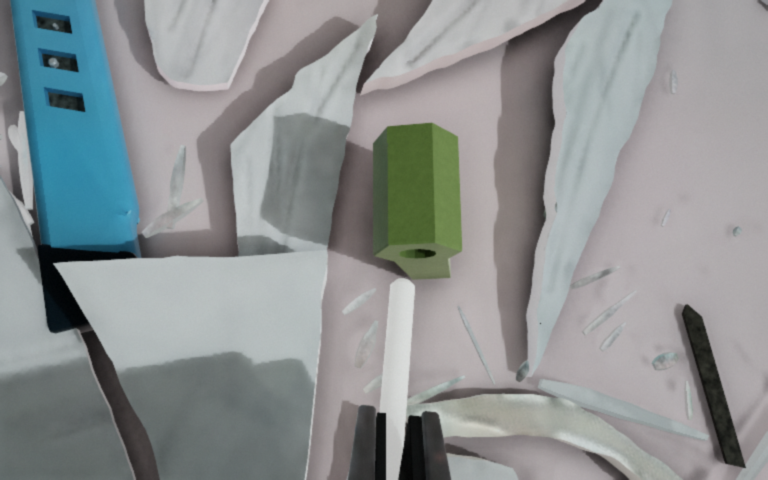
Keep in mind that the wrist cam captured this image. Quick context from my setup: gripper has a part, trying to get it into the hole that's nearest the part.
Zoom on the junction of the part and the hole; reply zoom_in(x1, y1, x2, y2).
zoom_in(300, 200, 480, 380)
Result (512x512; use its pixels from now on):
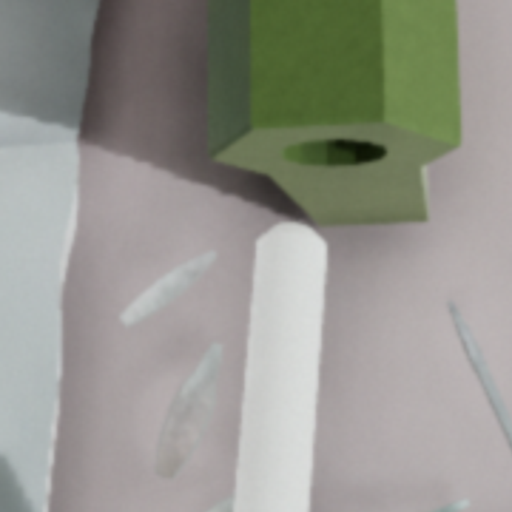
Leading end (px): [293, 229]
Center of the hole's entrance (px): [333, 153]
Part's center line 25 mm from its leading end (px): [273, 477]
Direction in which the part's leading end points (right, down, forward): [0.08, -0.91, 0.40]
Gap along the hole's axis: 7.1 mm
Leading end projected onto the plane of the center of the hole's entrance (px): [292, 160]
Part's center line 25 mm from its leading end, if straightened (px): [297, 484]
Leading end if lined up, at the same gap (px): [335, 223]

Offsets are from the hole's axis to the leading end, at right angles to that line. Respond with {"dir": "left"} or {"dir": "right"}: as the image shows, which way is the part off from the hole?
{"dir": "left"}

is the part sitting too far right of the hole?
no

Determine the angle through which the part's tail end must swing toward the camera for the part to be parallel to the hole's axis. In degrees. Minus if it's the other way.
-8.2

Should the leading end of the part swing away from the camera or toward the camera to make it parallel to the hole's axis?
Toward
